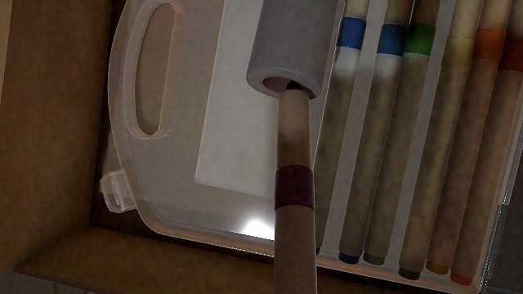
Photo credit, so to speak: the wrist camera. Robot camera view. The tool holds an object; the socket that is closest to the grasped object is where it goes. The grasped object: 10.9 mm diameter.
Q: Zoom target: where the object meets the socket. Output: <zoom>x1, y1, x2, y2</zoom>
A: <zoom>180, 50, 370, 240</zoom>
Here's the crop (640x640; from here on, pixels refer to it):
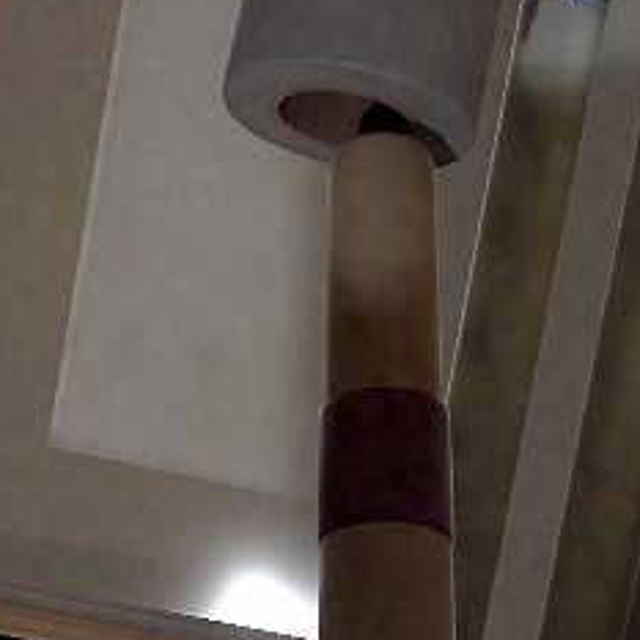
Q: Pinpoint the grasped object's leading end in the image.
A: (380, 159)
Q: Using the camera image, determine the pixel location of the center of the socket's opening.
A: (346, 121)
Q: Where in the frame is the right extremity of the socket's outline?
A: (415, 135)
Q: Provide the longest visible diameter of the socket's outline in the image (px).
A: 140 px
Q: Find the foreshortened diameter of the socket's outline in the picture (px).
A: 54 px
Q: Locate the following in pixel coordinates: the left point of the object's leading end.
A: (328, 155)
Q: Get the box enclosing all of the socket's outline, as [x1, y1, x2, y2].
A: [278, 90, 415, 150]
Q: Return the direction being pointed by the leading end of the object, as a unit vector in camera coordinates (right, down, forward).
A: [0.03, -0.87, 0.50]
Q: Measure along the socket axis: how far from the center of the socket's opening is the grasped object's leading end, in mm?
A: 4.0 mm
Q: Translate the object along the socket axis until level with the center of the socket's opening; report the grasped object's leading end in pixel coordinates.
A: (388, 120)
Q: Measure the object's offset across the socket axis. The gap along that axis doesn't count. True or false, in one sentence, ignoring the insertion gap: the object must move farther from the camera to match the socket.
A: True, it must move farther from the camera.
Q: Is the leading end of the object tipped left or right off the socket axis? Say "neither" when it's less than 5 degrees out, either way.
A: left
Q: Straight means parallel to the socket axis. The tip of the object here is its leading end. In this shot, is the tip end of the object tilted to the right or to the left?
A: It's tilted to the left.
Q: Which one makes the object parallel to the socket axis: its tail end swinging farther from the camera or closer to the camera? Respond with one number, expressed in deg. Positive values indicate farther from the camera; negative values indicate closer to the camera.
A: 16
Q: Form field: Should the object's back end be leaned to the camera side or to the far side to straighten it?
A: The back end should be leaned 16° to the far side.
